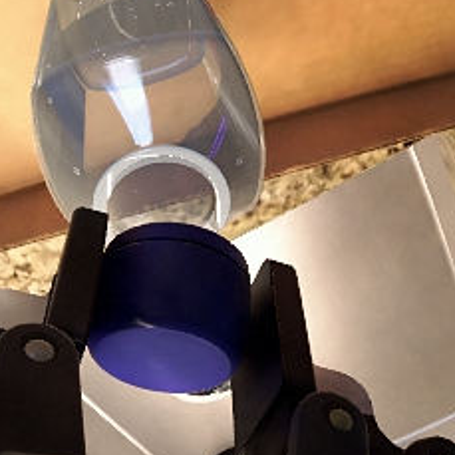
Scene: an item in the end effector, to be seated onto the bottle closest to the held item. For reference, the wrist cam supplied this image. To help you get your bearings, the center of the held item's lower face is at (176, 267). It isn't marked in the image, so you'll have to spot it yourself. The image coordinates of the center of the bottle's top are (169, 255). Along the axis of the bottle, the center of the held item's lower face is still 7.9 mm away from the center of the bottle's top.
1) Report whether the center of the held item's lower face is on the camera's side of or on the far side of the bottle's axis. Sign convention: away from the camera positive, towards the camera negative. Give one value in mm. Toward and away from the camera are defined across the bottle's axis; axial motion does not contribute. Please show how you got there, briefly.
Leading end at (176, 267), bottle at (169, 255)
Gap along the axis ≈ 7.9 mm
Pushed straight on, it lands at (172, 244)
Its miss has a component of 11.0 px towards the camera
Scale that way ≈ 3.67 px/mm
Offset = 11.0 / 3.67 = 3.0 mm
Answer: -3.0

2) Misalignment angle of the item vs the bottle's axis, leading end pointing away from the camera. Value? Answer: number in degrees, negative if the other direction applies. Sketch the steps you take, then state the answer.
If it were straight, the item would be seen about 40° from end-on
It's seen about 54° from end-on
Its tail end leans 54 - 40 = 14° away from the camera, so its leading end points towards the camera
Answer: -14

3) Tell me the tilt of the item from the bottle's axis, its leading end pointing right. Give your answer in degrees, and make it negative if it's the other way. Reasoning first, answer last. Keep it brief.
Leading end at (176, 267)
20 mm back along its center line: (163, 353)
If it were straight, that would be at (187, 337)
The difference has a component of 26.5 px left
At about 5.46 px/mm, that's 26.5 / 5.46 = 4.9 mm
Its tail end leans asin(4.9 / 20) = 14° that way, so its leading end points right
Answer: 14

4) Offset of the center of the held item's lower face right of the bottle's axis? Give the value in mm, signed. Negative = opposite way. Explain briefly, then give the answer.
Leading end at (176, 267), bottle at (169, 255)
Gap along the axis ≈ 7.9 mm
Pushed straight on, it lands at (172, 244)
Its miss has a component of 4.3 px right
Scale that way ≈ 4.67 px/mm
Offset = 4.3 / 4.67 = 0.9 mm
Answer: 0.9
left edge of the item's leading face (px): (104, 265)
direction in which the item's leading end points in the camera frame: [0.15, -0.78, 0.61]
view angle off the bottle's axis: 39 degrees
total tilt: 19 degrees
